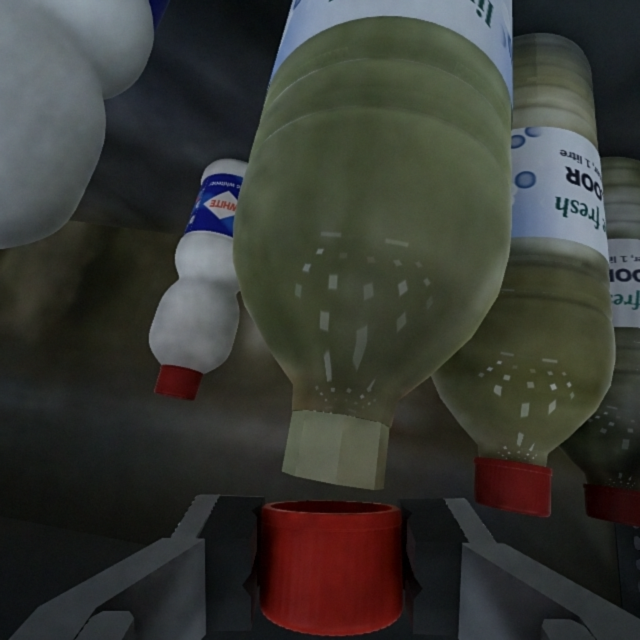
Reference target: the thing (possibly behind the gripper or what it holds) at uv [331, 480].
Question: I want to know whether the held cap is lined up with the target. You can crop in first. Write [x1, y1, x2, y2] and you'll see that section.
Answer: [240, 410, 470, 640]
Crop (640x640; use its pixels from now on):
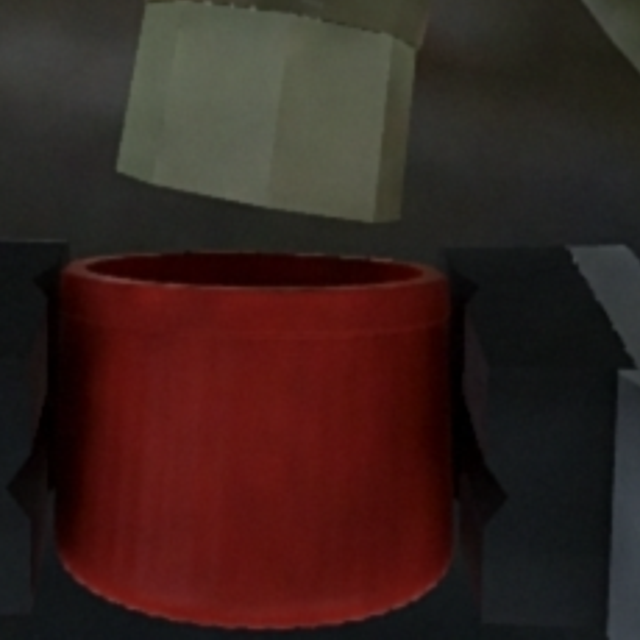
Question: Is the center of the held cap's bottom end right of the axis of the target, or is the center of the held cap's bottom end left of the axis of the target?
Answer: Right
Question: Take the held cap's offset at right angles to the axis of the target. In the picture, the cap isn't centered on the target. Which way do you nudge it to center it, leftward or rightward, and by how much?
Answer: Leftward, 0.7 mm
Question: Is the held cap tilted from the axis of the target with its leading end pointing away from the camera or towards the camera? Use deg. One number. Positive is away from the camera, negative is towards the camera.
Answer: 1
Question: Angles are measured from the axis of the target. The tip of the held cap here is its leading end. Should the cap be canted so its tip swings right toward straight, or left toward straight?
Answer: Right
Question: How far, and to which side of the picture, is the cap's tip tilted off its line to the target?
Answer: 9° to the left
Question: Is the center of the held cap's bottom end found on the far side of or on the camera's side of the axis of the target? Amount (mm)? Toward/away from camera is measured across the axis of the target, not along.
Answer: Can't tell exactly from this view: probably between 20.0 mm to the camera's side and 2.0 mm to the camera's side. I'd look again from closer, or from another side.
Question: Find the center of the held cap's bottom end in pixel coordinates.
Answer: (253, 267)
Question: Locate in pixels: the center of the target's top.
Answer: (255, 195)
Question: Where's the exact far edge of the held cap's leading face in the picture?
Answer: (255, 251)
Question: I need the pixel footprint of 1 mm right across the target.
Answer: 11.3
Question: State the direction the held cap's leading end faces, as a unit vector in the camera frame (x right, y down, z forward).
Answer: [0.01, -0.93, 0.36]
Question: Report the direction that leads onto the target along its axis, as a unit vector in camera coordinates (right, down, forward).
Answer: [0.16, -0.93, 0.33]
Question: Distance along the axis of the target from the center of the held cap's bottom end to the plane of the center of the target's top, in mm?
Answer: 4.8 mm
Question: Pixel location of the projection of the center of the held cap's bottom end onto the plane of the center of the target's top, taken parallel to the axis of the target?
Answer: (262, 203)
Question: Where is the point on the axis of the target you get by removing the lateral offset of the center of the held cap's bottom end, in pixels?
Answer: (246, 253)
